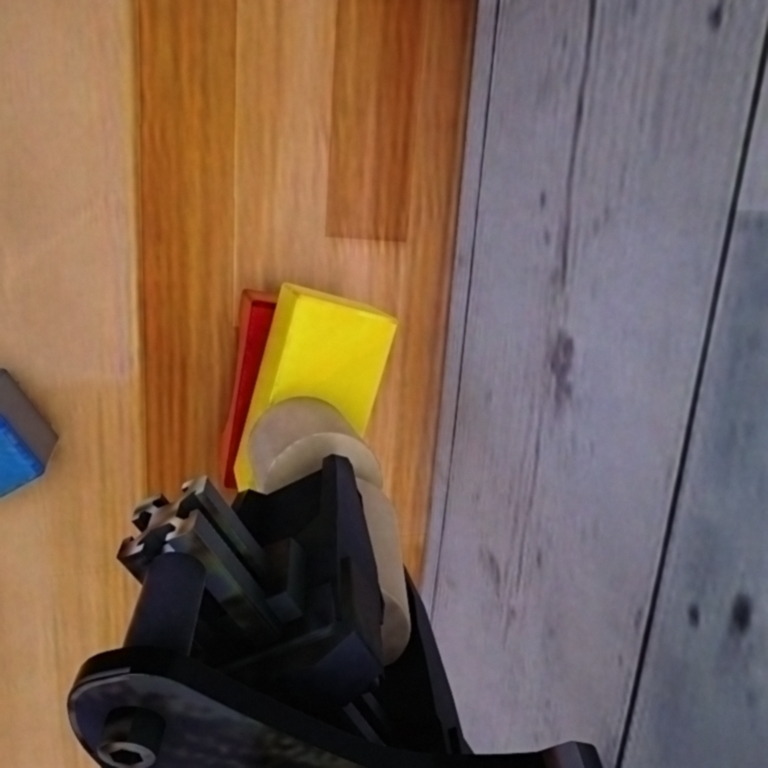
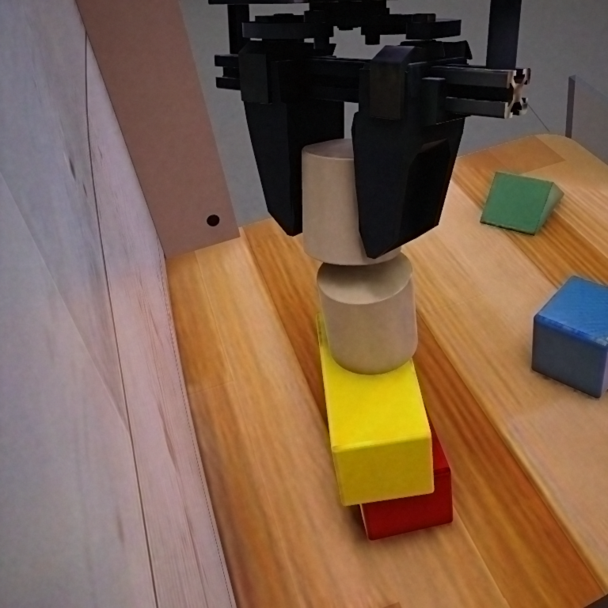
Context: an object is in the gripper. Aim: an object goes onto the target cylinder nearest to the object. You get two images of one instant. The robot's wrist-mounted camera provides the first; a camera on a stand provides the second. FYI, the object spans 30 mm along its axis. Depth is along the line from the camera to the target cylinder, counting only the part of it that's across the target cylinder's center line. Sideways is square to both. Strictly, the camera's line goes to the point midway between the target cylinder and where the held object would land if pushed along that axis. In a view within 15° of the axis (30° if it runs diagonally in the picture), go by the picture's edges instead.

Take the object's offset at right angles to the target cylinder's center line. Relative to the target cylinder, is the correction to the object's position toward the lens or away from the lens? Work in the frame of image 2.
Toward the lens
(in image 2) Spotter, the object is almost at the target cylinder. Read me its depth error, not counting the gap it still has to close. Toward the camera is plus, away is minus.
-6 mm
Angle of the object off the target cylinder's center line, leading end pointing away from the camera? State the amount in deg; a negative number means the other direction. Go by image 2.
-17
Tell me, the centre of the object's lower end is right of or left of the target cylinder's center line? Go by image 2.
Left
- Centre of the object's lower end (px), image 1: (332, 524)
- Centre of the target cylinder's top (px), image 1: (324, 491)
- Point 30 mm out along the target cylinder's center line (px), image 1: (360, 559)
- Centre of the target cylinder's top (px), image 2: (363, 271)
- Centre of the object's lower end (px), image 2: (351, 249)
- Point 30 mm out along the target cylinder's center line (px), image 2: (352, 184)
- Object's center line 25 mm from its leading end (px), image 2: (353, 165)
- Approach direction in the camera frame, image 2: [0.16, 0.75, 0.64]
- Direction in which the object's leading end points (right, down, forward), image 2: [0.01, 0.92, 0.40]
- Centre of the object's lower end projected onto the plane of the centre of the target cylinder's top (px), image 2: (353, 261)
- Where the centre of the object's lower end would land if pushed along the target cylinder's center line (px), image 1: (327, 515)
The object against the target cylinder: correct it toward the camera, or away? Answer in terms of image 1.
toward the camera
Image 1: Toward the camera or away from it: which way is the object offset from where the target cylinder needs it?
Away
